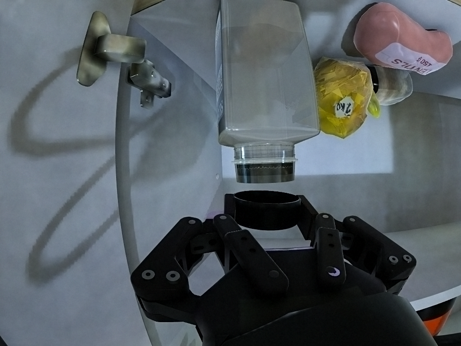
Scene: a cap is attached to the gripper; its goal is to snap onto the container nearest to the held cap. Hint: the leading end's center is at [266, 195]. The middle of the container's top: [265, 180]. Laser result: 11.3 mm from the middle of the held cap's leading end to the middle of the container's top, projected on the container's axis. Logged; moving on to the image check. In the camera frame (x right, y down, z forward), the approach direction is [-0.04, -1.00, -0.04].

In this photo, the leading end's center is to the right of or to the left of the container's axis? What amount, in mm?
right, 1 mm

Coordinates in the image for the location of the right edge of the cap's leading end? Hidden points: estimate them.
[300, 197]

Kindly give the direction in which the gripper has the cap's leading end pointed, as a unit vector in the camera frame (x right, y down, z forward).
[0.03, -1.00, -0.08]

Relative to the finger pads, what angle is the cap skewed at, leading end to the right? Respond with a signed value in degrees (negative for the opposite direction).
0

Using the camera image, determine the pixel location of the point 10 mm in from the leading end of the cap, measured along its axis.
[265, 208]

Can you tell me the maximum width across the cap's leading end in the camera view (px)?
69 px

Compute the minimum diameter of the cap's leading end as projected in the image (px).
13 px

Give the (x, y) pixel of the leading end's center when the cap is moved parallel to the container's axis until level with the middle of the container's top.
[266, 181]
